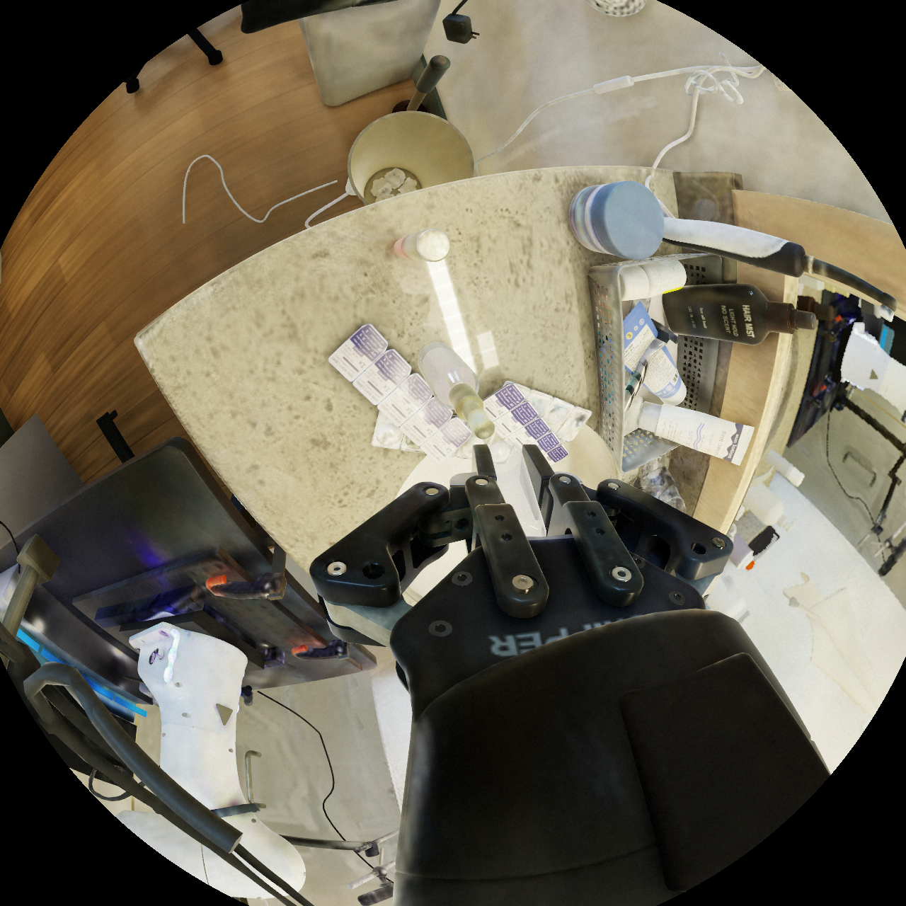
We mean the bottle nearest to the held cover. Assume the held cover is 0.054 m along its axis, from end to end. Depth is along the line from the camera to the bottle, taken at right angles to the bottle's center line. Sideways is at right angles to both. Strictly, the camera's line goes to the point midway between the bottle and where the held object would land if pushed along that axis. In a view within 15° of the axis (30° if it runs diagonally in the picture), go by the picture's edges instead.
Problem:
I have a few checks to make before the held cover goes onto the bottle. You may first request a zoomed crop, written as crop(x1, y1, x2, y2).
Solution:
crop(430, 390, 560, 520)
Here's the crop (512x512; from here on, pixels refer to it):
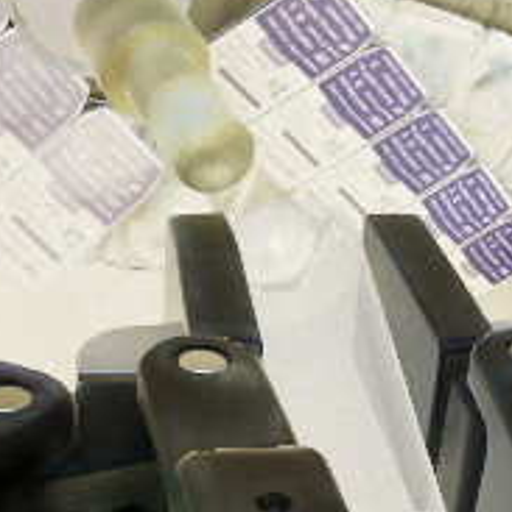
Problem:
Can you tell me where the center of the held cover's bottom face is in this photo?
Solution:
(282, 262)
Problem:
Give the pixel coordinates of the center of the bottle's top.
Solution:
(218, 161)
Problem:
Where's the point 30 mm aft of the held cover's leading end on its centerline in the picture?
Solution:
(323, 423)
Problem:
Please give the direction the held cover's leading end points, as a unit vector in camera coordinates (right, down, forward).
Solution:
[-0.05, -0.60, 0.80]
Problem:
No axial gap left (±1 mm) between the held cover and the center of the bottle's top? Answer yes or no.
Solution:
no
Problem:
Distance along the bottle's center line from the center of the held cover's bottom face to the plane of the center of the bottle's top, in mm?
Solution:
23 mm
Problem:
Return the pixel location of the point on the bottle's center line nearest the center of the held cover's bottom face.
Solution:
(277, 248)
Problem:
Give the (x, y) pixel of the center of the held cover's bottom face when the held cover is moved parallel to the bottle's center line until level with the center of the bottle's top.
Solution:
(223, 174)
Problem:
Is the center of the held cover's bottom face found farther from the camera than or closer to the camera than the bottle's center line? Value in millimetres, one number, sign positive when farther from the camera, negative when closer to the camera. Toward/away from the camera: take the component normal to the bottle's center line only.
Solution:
2
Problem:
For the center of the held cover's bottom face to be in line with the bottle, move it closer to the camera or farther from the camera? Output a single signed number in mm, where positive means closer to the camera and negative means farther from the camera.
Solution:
2
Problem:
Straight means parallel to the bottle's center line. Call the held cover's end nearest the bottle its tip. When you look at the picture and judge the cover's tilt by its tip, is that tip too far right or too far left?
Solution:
The tip is too far right.
